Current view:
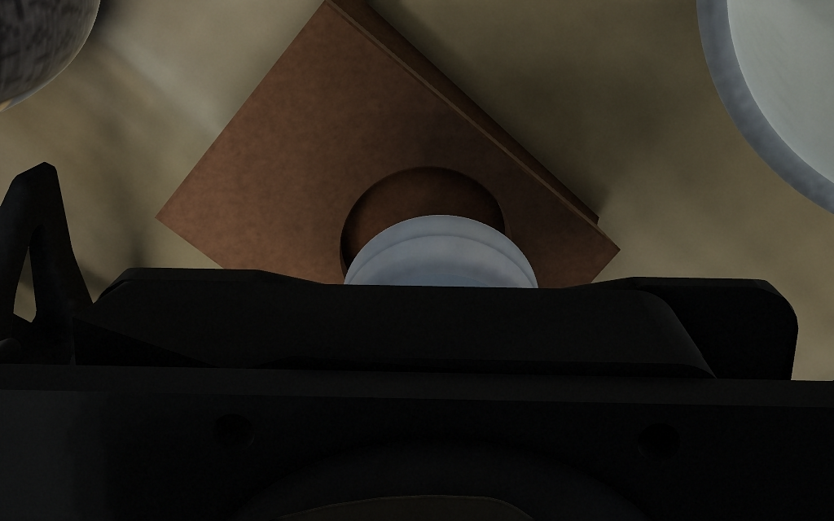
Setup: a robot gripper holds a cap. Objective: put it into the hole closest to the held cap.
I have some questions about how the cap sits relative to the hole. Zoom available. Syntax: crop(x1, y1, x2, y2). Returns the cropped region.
crop(210, 30, 560, 380)
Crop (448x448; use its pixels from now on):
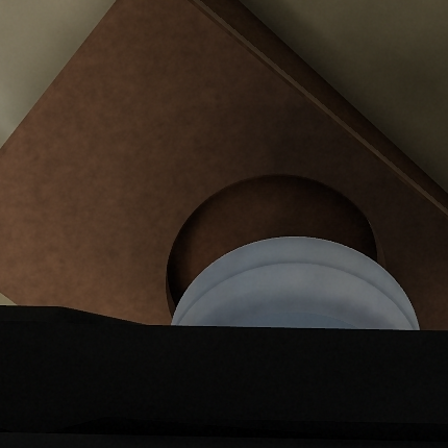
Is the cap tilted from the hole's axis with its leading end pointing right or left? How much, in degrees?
right, 7°
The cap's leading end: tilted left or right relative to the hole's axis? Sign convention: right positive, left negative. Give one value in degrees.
7
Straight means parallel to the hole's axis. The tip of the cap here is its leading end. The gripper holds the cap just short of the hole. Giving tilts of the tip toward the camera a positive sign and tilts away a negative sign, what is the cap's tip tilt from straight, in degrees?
+9°
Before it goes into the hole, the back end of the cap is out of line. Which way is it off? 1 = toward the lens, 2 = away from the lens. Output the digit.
2
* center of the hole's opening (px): (276, 283)
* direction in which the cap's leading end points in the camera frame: [0.02, -0.45, 0.89]
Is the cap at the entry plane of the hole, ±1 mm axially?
no
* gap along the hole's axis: 38.2 mm
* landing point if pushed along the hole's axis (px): (278, 284)
